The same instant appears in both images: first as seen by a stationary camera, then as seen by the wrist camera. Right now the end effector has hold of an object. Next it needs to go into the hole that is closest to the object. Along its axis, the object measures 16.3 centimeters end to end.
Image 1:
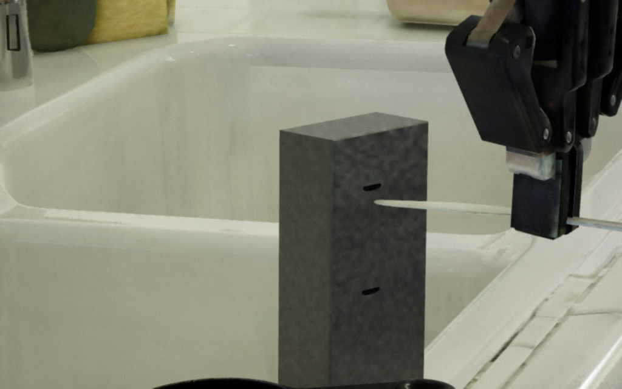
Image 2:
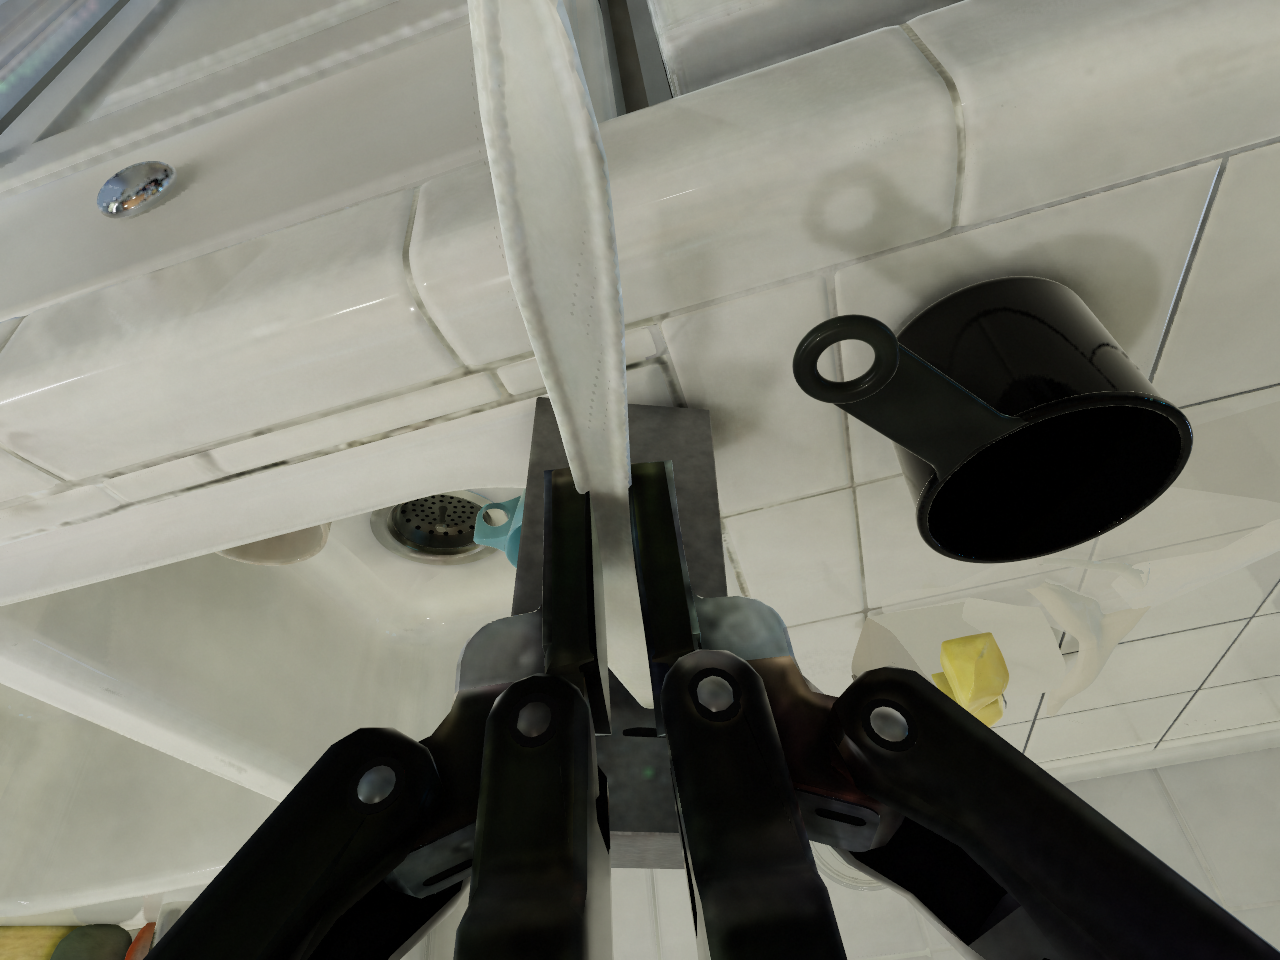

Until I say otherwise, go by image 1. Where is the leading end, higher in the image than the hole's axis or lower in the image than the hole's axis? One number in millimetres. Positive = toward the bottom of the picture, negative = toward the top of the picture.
5.4

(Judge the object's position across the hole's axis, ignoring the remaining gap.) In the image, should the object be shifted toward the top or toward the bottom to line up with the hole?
Toward the top

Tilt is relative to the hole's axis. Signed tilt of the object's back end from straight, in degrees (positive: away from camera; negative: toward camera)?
+10°

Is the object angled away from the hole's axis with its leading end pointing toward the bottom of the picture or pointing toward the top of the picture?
down

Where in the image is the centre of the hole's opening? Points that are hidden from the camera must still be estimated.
(372, 187)

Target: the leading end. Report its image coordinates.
(374, 201)

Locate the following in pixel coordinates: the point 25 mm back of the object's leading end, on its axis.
(425, 207)

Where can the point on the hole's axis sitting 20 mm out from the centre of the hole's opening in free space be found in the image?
(407, 195)

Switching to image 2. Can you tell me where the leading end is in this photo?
(652, 707)

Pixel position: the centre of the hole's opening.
(645, 732)

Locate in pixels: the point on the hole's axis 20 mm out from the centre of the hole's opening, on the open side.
(655, 698)

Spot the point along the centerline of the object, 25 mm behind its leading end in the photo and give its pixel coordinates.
(644, 663)

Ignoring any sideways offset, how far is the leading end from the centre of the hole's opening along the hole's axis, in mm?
2.9 mm

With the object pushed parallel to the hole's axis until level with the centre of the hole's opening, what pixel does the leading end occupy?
(651, 712)

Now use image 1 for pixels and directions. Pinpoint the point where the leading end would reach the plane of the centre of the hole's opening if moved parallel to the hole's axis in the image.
(369, 200)
